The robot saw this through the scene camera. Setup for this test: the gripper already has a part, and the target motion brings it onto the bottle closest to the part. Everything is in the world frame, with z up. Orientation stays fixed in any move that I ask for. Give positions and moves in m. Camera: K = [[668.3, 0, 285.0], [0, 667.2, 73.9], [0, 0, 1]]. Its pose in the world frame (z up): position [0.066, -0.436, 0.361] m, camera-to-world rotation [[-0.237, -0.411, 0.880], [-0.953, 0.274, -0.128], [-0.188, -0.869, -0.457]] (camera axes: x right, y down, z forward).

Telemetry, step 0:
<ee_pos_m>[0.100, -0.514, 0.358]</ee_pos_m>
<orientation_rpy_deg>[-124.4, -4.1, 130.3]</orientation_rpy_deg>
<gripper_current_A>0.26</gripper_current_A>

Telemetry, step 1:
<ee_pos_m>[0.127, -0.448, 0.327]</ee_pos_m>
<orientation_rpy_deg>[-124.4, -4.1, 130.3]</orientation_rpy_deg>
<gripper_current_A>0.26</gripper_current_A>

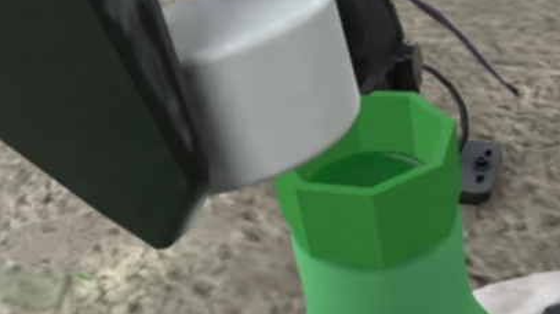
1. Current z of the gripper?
0.327 m
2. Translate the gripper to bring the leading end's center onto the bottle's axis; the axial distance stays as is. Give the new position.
[0.127, -0.463, 0.327]
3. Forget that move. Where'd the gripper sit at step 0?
[0.100, -0.514, 0.358]
